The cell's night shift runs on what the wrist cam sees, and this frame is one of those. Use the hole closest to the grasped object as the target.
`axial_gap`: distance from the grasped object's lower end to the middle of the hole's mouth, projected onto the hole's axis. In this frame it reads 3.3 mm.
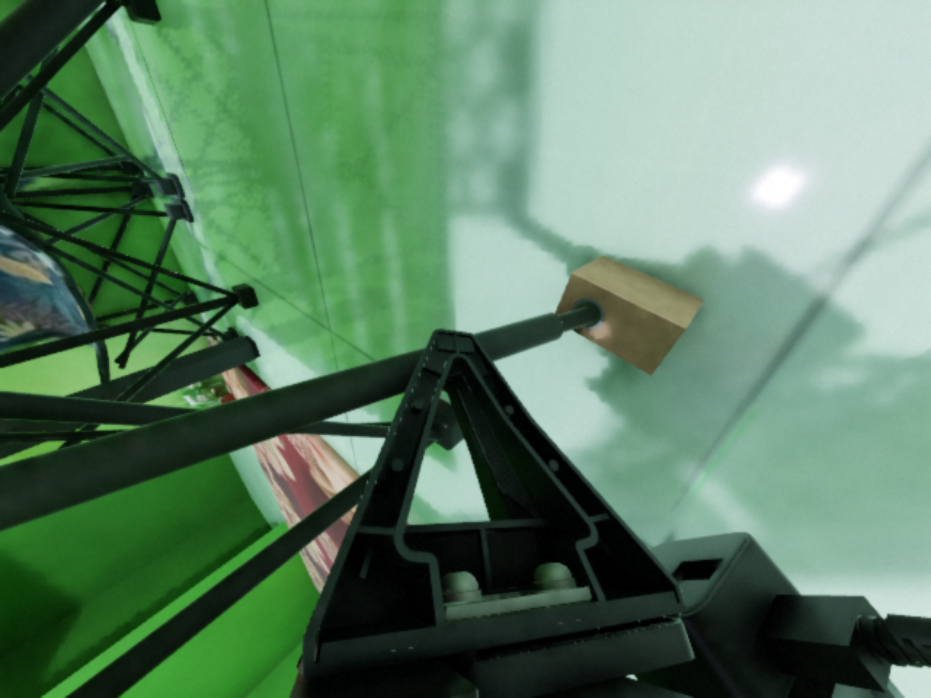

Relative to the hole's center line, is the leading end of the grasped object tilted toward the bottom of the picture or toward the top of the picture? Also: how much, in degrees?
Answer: Down, 3°

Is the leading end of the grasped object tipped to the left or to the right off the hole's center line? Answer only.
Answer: Right

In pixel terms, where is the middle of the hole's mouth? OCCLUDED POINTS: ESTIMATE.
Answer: (587, 314)

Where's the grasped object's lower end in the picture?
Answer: (587, 315)

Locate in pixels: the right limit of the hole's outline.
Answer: (601, 318)

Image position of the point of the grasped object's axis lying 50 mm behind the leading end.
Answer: (502, 342)

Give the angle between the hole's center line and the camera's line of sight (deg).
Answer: 30°

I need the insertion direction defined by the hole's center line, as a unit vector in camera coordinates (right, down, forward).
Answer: [0.65, -0.39, 0.65]

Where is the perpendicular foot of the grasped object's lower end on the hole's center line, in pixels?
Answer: (584, 316)

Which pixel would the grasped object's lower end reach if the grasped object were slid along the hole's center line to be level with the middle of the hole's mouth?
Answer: (590, 313)

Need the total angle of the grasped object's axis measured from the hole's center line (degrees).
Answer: 15°
